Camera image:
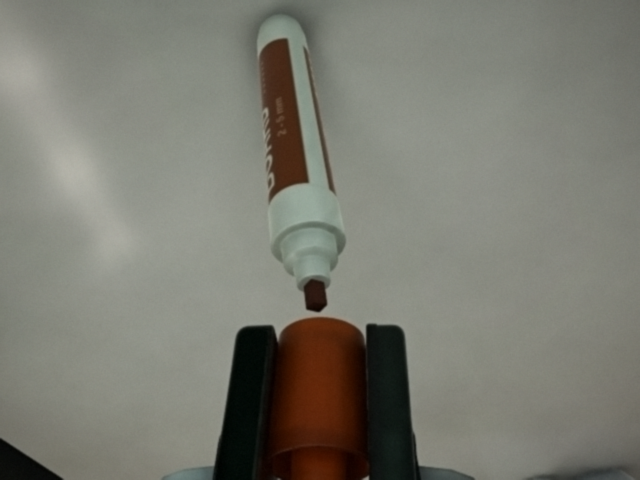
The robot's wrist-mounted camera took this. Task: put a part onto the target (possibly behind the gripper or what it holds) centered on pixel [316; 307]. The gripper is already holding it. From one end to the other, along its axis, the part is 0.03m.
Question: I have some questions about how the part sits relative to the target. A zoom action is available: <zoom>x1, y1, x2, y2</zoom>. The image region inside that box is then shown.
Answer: <zoom>190, 230, 440, 480</zoom>
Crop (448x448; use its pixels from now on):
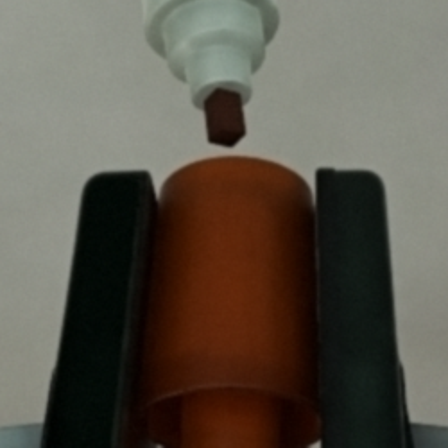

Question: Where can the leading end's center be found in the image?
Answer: (236, 198)

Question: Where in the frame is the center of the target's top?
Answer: (227, 139)

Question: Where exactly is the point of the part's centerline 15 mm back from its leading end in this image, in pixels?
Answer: (233, 321)

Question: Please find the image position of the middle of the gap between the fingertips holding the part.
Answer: (236, 210)

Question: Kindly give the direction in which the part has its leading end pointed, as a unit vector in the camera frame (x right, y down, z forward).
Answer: [0.02, -0.73, 0.68]

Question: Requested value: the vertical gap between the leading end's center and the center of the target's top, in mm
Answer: 7.0

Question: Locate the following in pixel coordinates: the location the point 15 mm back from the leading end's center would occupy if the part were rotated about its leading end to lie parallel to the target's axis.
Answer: (252, 324)

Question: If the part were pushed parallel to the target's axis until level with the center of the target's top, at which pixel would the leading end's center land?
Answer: (229, 147)

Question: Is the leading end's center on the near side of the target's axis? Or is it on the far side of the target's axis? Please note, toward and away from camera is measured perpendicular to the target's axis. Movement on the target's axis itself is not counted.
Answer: far side

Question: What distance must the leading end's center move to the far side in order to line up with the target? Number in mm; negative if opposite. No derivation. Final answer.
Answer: -2.0

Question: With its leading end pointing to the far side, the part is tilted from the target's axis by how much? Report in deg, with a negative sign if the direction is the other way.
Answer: 4

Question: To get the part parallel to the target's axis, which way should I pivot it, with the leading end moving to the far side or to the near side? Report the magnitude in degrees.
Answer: 4° to the near side
